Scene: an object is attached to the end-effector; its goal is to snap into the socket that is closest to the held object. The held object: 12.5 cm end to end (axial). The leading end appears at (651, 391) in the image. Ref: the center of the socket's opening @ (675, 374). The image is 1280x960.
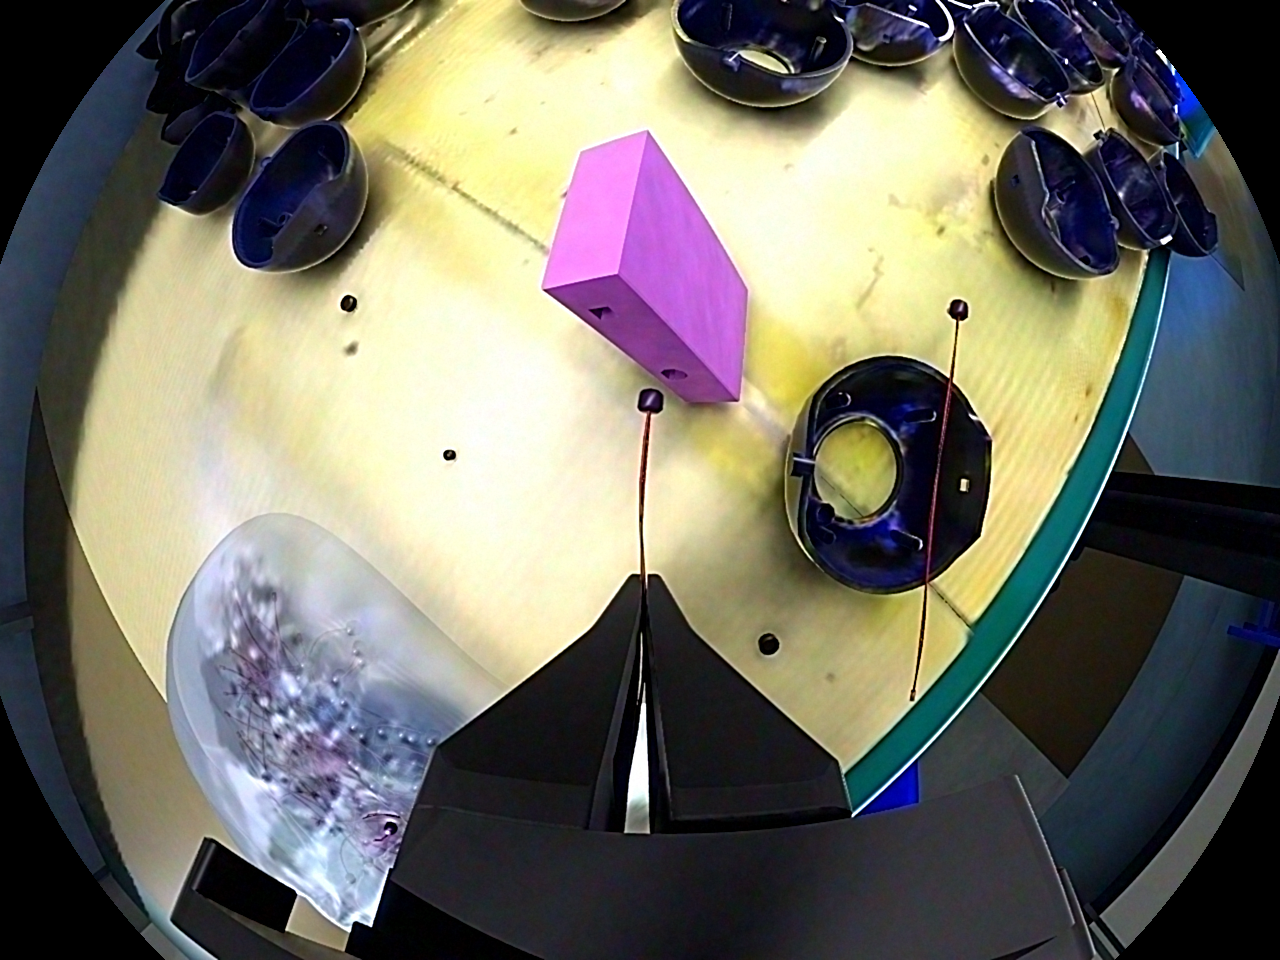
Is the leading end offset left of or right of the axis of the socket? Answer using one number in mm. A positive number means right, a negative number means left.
-5
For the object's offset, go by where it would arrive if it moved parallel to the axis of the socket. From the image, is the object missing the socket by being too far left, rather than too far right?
Yes
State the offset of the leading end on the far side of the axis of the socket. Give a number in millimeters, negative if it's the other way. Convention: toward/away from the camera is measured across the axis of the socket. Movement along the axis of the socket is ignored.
-5
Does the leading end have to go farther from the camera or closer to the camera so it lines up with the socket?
farther
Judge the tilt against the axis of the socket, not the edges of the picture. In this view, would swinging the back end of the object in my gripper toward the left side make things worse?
No
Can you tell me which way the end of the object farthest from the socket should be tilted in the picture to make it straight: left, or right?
Left
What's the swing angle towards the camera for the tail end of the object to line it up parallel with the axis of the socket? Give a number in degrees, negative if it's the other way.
0
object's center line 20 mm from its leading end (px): (644, 472)
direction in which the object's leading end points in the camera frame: [0.08, -0.99, 0.13]
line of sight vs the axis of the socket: 70°
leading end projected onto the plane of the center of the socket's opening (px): (654, 365)
